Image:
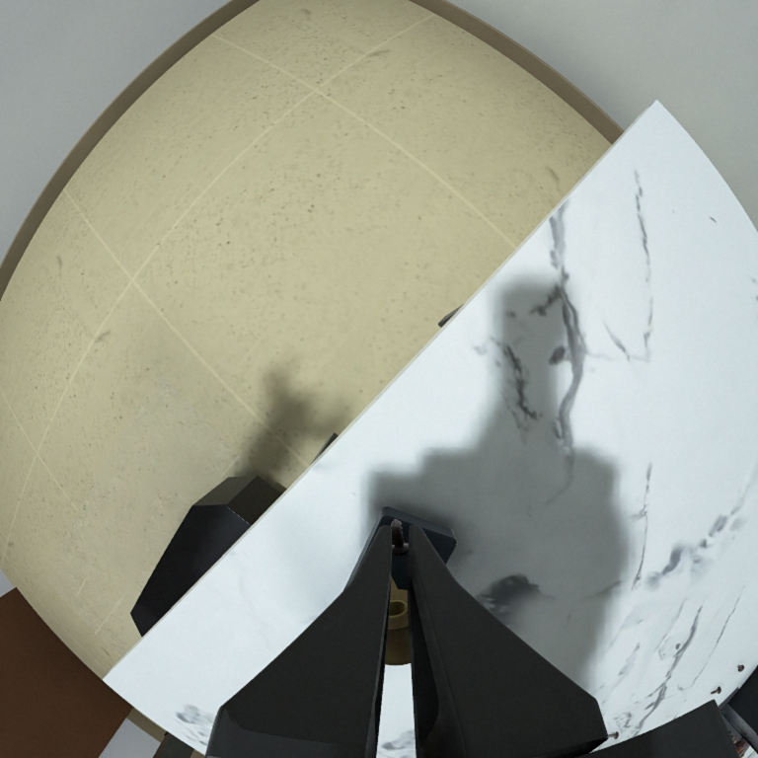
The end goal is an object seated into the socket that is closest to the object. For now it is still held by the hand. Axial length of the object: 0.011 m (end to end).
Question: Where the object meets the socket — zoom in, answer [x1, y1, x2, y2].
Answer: [310, 480, 500, 670]
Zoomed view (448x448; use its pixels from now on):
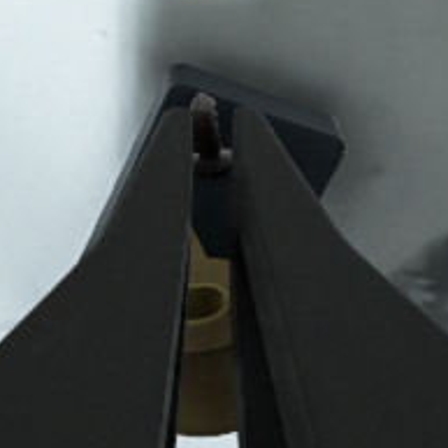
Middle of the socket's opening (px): [196, 302]
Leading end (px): [213, 174]
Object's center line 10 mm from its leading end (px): [202, 103]
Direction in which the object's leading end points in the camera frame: [0.14, 0.99, -0.04]
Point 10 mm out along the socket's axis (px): [187, 248]
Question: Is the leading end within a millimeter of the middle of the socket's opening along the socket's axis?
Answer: No
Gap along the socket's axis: 24 mm
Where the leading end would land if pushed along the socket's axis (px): [231, 315]
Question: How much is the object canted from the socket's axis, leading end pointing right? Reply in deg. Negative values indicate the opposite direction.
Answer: 0.6
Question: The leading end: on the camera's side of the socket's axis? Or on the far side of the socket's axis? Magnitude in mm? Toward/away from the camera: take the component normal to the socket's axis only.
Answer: Camera's side, 4 mm
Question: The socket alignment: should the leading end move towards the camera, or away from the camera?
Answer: Away
